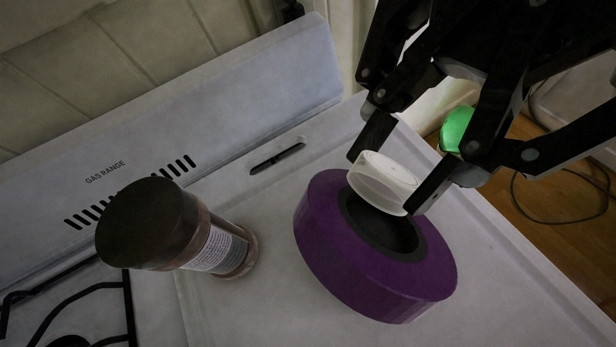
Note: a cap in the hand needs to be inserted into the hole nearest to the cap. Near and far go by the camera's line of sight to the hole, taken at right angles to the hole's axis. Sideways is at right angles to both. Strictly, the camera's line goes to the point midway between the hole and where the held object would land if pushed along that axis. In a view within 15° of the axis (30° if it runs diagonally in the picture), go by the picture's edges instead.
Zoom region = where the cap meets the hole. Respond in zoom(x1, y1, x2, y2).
zoom(270, 110, 450, 290)
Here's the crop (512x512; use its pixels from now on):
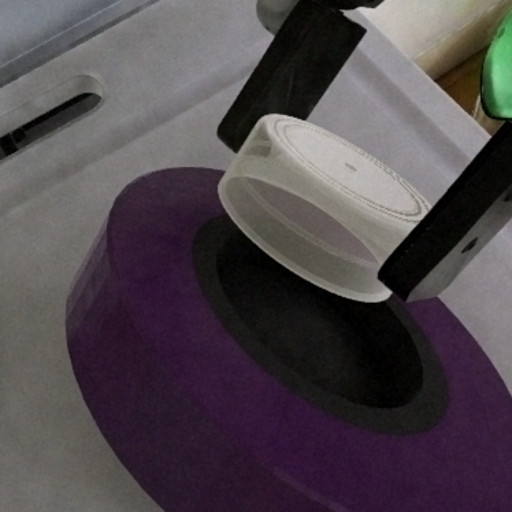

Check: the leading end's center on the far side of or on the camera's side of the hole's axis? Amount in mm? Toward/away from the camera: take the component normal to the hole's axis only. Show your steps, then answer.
Leading end at [303, 232], hole at [318, 308]
Gap along the axis ≈ 5.5 mm
Pushed straight in, it lands at [290, 250]
Its miss has a component of 29.1 px away from the camera
Scale that way ≈ 2.14 px/mm
Offset = 29.1 / 2.14 = 13.6 mm
Final answer: Far side, 13.6 mm

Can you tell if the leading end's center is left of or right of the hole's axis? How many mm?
Left, 11.9 mm

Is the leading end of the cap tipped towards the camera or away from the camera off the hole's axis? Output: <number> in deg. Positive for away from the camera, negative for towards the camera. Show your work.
Leading end at [303, 232]
10 mm back along its center line: [329, 197]
If it were straight, that would be at [329, 199]
The difference has a component of 1.3 px away from the camera
At about 1.7 px/mm, that's 1.3 / 1.7 = 0.8 mm
Its rear end leans asin(0.8 / 10) = 5° that way, so its leading end points towards the camera
Final answer: -5
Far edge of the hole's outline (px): [346, 267]
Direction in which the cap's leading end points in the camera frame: [-0.43, 0.80, 0.43]
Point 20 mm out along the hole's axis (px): [377, 237]
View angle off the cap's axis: 70 degrees
